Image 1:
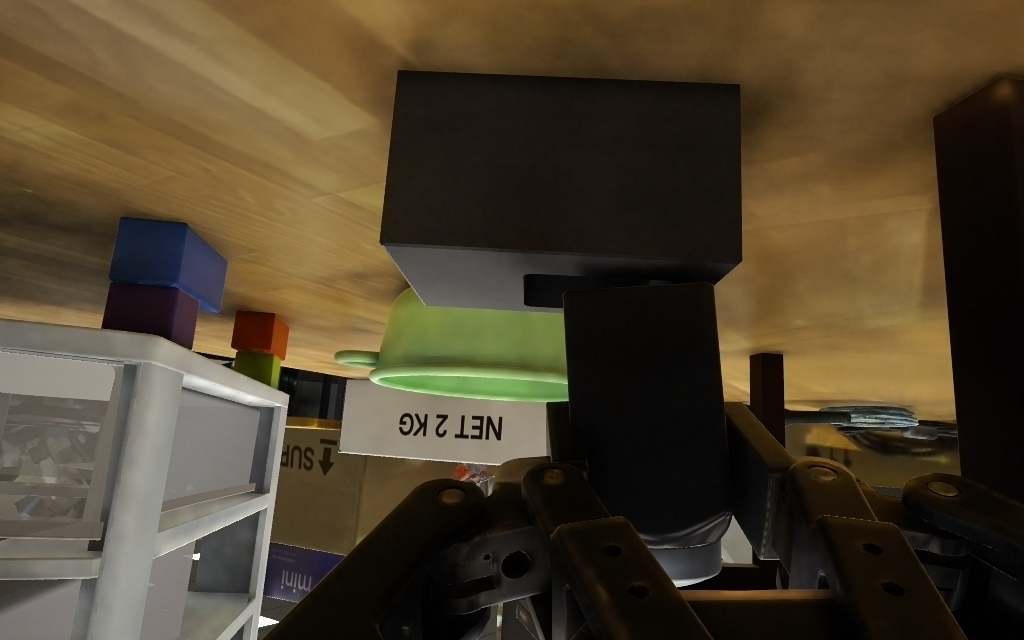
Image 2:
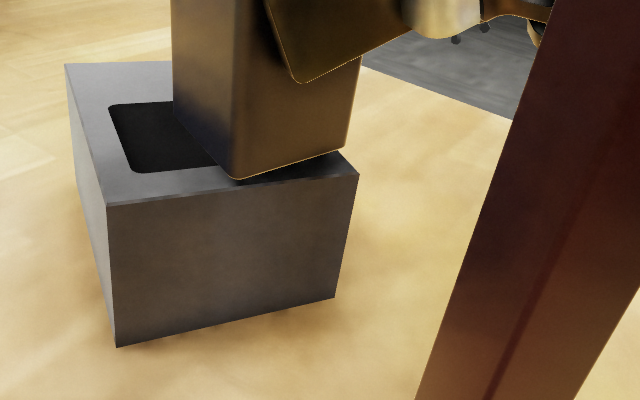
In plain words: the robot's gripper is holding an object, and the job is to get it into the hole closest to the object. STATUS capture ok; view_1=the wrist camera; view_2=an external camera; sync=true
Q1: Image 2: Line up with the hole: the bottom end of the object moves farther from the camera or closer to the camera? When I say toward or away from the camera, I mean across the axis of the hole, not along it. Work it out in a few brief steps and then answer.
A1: Image 2: leading end at (259, 129), hole at (191, 130)
Image 1: leading end at (637, 298), hole at (591, 295)
Let g be the gap along the axis, d the offset away from image 2's camera, and s the offset to the right in image 2
s ≈ 18.3 mm
In image 2 it looks 1.0 mm out along the axis: 0.89 g + 0.46 d - 0.03 s = 1.0
In image 1 it looks 11.9 mm across the axis (right is positive): -0.91 d + 0.42 s = 11.9
Solving: g = 4.1 mm, d = -4.6 mm
Final answer: Farther

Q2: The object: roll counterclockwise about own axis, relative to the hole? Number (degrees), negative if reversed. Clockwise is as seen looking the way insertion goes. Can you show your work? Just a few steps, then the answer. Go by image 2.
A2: Across its leading end, its midline runs from (199, 145) to (312, 115)
Matched to the hole, that would run from (194, 138) to (318, 121)
So it's rolled about 11° counterclockwise
Final answer: +11

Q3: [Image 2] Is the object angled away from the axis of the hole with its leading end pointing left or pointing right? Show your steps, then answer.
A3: Leading end at (259, 129)
20 mm back along its center line: (263, 61)
If it were straight, that would be at (265, 59)
The difference has a component of 2.4 px left
At about 4.0 px/mm, that's 2.4 / 4.0 = 0.6 mm
Its back end leans asin(0.6 / 20) = 2° that way, so its leading end points right
Final answer: Right

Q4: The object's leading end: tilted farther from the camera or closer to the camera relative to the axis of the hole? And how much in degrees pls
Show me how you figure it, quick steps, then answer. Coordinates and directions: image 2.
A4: If it were straight, the object would be seen about 63° from end-on
It's seen about 58° from end-on
Its back end leans 63 - 58 = 5° closer to the camera, so its leading end points farther from the camera
Final answer: Farther, 5 degrees

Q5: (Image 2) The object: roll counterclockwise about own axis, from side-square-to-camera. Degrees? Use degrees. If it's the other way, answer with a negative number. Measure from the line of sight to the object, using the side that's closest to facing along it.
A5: +33

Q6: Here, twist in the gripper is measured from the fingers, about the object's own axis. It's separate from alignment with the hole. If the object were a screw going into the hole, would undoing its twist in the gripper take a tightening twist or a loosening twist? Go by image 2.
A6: It would take a tightening twist of 11 degrees.
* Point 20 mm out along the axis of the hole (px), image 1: (589, 364)
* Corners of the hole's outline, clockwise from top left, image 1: (523, 273), (675, 281), (647, 313), (523, 306)
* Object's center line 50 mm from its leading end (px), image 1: (646, 495)
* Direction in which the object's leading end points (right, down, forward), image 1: [-0.02, -0.99, 0.14]
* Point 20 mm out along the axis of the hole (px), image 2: (192, 61)
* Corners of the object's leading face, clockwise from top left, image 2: (169, 112), (279, 88), (350, 147), (233, 183)
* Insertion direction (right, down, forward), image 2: [-0.14, 0.83, 0.54]
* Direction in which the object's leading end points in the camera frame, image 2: [-0.12, 0.78, 0.62]
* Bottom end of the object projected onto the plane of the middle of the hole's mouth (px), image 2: (257, 143)
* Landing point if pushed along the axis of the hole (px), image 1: (637, 283)

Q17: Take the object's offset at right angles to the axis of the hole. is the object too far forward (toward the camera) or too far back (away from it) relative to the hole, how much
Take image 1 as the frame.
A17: too far forward, 14.2 mm

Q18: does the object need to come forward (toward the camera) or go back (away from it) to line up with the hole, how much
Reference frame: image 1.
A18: back, 14.2 mm

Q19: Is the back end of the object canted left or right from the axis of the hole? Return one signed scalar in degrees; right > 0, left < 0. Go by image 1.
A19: +4

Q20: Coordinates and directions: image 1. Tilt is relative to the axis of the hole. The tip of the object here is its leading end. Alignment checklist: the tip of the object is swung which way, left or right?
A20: left
